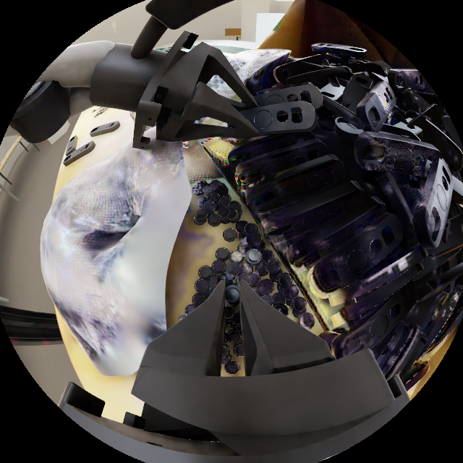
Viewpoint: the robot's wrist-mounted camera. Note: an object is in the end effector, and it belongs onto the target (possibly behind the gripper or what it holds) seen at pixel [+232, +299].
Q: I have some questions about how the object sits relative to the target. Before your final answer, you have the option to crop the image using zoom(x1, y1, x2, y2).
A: zoom(190, 230, 290, 330)
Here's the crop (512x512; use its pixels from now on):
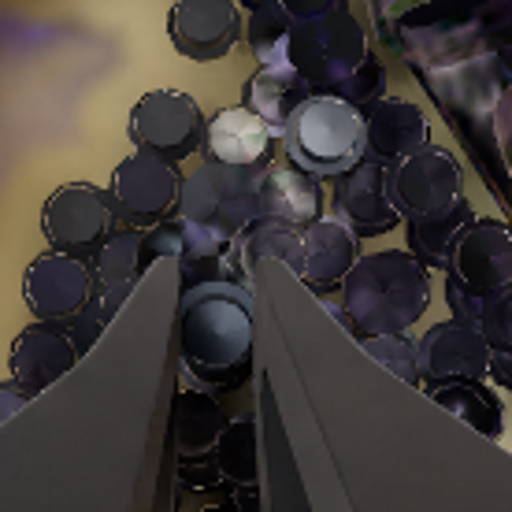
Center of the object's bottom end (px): (215, 324)
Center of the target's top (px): (215, 354)
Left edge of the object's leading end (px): (168, 325)
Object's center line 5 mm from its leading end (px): (217, 333)
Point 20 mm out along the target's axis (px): (214, 353)
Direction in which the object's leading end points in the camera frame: [-0.03, 0.13, 0.99]
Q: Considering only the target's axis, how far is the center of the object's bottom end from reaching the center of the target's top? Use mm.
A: Can't tell exactly when looking along the axis: roughly 0 to 15 mm. A side view would help.
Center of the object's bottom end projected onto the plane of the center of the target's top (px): (216, 327)
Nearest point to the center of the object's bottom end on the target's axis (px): (215, 354)
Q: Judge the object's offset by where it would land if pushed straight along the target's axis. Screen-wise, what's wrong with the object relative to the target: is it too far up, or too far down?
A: It's too far up on the screen.
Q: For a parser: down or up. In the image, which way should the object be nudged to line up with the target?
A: down
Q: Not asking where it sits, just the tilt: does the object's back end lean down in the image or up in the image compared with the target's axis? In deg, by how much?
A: Down, 16°
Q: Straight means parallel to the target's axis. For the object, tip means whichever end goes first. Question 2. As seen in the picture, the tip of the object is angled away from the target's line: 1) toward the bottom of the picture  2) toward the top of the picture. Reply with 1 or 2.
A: 2
